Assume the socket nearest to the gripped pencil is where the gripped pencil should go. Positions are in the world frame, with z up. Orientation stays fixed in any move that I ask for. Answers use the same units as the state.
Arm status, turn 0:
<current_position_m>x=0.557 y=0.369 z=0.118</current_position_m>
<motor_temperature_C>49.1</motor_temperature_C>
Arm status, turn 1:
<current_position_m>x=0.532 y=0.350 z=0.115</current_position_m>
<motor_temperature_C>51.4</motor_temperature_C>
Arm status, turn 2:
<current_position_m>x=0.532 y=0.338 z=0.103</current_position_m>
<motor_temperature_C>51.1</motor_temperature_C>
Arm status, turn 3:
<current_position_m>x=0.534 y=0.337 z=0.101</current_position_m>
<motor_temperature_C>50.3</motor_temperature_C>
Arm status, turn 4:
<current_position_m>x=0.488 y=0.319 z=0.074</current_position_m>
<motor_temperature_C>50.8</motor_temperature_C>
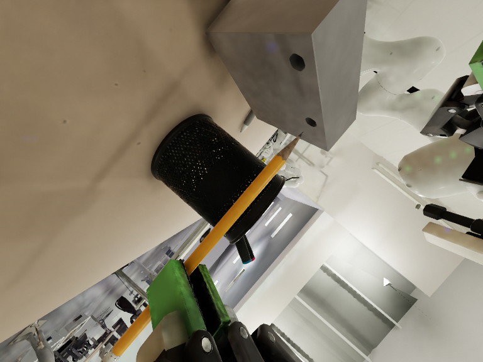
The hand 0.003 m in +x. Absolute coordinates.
x=0.491 y=0.319 z=0.074
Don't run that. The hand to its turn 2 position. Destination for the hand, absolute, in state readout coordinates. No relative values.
x=0.532 y=0.338 z=0.103
